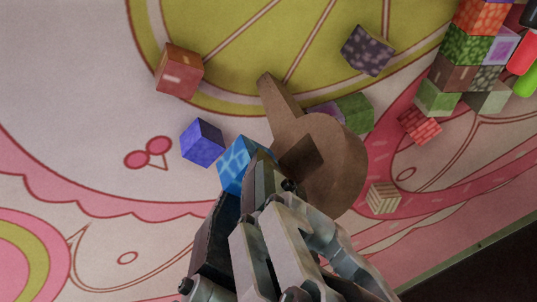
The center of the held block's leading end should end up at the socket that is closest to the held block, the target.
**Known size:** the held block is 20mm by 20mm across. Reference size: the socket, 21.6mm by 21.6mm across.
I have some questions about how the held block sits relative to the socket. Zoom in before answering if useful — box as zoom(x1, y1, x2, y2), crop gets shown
zoom(140, 90, 320, 270)
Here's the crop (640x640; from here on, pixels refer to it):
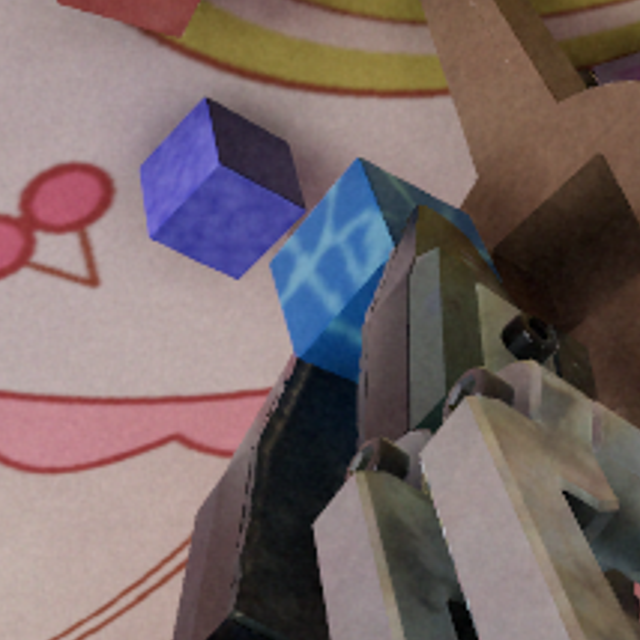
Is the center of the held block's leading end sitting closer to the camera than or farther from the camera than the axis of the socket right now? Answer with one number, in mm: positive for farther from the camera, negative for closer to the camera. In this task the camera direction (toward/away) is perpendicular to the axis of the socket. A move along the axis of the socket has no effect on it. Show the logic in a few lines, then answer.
Leading end at (445, 311), socket at (568, 253)
Gap along the axis ≈ 8.2 mm
Pushed straight in, it lands at (487, 333)
Its miss has a component of 30.9 px farther from the camera
Scale that way ≈ 4.97 px/mm
Offset = 30.9 / 4.97 = 6.2 mm
Final answer: 6.2
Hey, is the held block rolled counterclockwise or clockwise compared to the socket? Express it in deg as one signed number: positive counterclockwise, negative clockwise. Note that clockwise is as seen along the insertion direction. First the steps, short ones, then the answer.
Across its leading end, its midline runs from (399, 363) to (493, 258)
Matched to the socket, that would run from (398, 359) to (495, 262)
So it's rolled about 4° counterclockwise
Final answer: 4
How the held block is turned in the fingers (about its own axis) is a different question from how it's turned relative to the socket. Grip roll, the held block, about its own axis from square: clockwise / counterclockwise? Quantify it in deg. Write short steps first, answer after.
Across its leading end, its midline runs from (399, 363) to (493, 258)
Square in the fingers, that would run from (398, 361) to (494, 259)
So it's rolled about 2° counterclockwise
Final answer: counterclockwise, 2°
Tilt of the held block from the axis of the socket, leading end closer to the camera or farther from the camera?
closer
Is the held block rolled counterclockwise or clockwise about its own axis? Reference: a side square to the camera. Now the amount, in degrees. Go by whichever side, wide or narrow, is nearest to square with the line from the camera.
clockwise, 27°
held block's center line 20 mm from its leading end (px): (326, 255)
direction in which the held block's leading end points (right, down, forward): [0.73, 0.39, 0.56]
